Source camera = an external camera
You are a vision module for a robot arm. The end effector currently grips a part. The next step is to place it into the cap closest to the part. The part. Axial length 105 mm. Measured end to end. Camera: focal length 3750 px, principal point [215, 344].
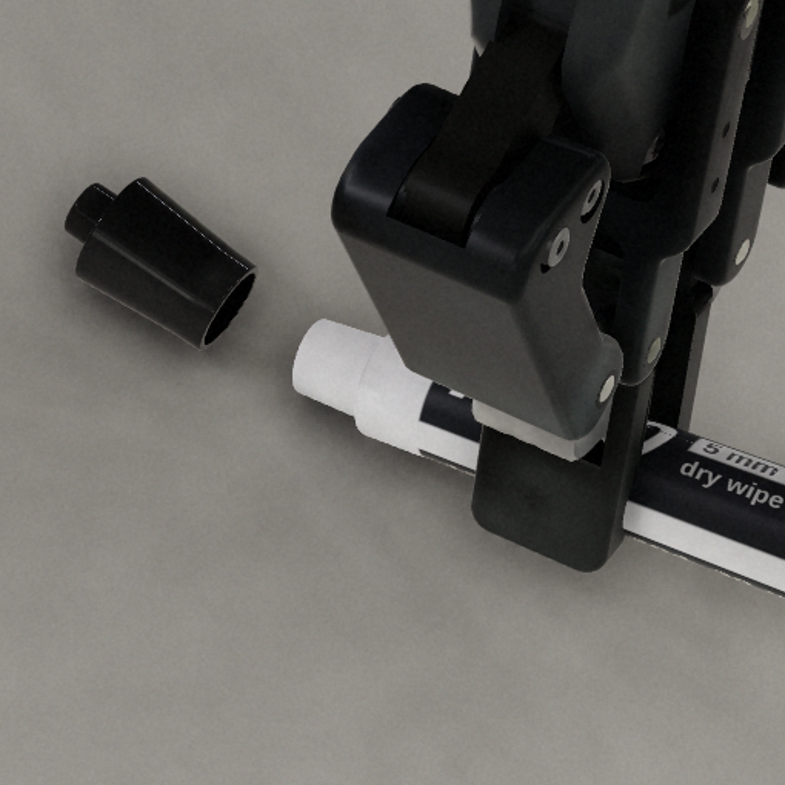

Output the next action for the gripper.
Swing the part's rear end 13 degrees down in the image and 15 degrees away from the camera, pivoting on its leading end. Move the part 1 mm down in the image and 5 mm towards the camera. Then guide it straight in.

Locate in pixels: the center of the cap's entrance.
[229, 309]

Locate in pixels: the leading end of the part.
[312, 356]

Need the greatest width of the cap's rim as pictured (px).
86 px

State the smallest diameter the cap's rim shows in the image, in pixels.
17 px

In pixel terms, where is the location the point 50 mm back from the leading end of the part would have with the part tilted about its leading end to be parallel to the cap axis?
[582, 541]

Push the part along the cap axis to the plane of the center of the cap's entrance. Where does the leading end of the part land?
[239, 305]
